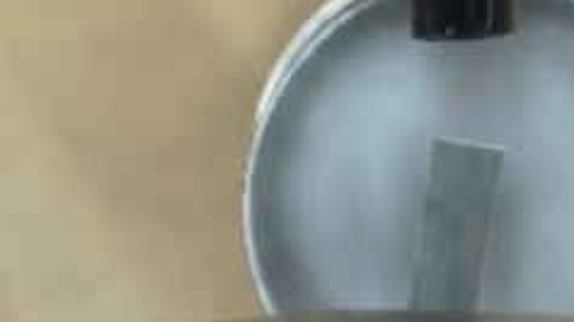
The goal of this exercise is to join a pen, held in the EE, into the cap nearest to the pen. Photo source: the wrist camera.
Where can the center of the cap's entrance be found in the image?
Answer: (464, 37)
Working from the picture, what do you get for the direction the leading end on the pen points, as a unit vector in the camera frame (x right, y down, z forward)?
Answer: [0.15, -0.98, -0.16]
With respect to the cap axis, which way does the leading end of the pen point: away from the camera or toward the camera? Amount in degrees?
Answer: toward, 1°
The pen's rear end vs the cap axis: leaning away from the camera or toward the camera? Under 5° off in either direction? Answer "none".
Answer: none
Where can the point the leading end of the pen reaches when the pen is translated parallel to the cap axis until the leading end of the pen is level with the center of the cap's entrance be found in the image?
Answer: (463, 37)
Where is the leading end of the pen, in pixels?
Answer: (469, 143)
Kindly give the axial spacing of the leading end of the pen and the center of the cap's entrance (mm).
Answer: 13 mm
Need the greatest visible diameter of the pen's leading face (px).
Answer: 73 px
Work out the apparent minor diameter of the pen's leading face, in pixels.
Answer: 4 px
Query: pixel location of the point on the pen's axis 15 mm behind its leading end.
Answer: (450, 261)
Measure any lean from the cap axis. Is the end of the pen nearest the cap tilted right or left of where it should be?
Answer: right
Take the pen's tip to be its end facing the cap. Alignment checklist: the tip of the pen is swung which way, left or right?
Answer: right
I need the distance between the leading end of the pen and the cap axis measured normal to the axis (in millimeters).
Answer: 0 mm
